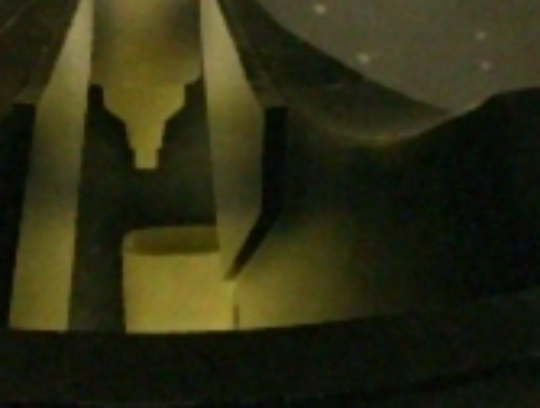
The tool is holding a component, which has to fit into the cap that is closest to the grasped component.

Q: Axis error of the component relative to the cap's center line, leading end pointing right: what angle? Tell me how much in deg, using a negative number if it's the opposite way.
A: -1
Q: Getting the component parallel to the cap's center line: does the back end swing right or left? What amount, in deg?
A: Left, 1°
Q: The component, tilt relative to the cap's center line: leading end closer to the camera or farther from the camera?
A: Farther
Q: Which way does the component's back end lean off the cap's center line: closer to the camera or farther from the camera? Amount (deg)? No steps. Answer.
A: Closer, 11°
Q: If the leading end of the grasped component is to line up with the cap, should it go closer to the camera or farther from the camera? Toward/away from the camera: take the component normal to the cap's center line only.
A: Closer
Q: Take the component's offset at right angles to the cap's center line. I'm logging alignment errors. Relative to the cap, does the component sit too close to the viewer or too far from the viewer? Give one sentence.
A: It sits too far from the viewer.
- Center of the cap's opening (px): (178, 240)
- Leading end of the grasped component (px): (145, 166)
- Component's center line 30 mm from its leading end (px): (142, 40)
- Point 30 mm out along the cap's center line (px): (175, 109)
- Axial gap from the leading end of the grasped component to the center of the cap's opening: 15 mm
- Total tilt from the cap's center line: 11°
